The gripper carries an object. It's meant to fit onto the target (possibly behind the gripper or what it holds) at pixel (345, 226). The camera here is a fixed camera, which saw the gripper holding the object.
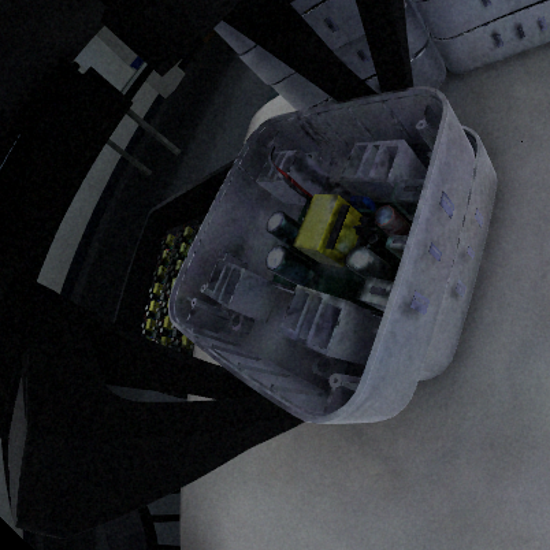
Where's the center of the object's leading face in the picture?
(326, 251)

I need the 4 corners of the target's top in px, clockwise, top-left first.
(311, 137), (487, 121), (414, 390), (230, 305)

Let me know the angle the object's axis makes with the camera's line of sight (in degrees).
46

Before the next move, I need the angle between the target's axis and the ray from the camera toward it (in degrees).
46

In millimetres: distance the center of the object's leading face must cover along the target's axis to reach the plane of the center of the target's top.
9 mm

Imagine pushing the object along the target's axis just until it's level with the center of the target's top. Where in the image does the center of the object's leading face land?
(340, 261)

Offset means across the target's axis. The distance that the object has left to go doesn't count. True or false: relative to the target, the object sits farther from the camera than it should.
False

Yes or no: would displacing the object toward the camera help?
No

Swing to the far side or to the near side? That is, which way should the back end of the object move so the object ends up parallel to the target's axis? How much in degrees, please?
0°

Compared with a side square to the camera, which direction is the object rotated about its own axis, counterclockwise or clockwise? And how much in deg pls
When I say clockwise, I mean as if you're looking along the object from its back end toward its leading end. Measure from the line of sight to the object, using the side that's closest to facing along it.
17° counterclockwise
